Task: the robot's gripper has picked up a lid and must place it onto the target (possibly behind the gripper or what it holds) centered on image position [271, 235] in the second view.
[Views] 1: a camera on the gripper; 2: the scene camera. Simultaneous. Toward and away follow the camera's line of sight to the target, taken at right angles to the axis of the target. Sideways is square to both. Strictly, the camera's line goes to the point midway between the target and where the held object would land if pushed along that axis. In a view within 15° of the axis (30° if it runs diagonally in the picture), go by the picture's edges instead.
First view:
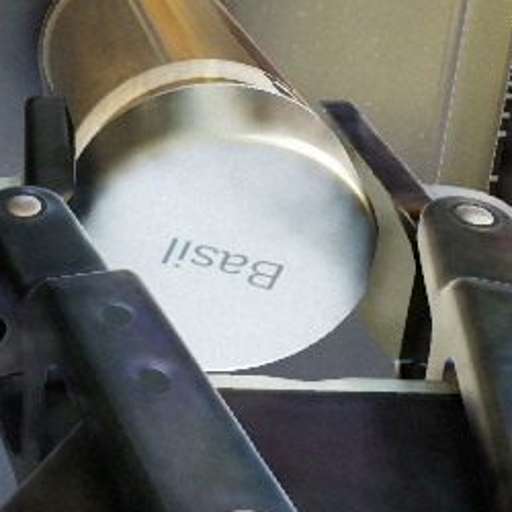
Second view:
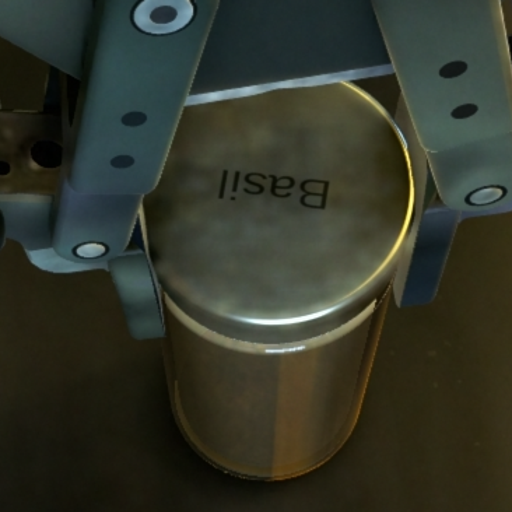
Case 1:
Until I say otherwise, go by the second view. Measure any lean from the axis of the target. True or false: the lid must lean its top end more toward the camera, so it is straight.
False
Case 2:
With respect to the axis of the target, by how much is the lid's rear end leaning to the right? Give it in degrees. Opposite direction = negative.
-1
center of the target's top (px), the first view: [199, 193]
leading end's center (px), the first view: [206, 203]
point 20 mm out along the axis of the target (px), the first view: [229, 259]
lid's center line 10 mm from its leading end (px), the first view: [217, 246]
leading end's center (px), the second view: [272, 220]
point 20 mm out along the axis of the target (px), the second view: [273, 171]
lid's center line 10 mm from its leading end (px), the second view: [273, 198]
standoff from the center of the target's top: 4 mm
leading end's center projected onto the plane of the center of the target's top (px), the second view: [272, 233]
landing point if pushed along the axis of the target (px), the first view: [200, 191]
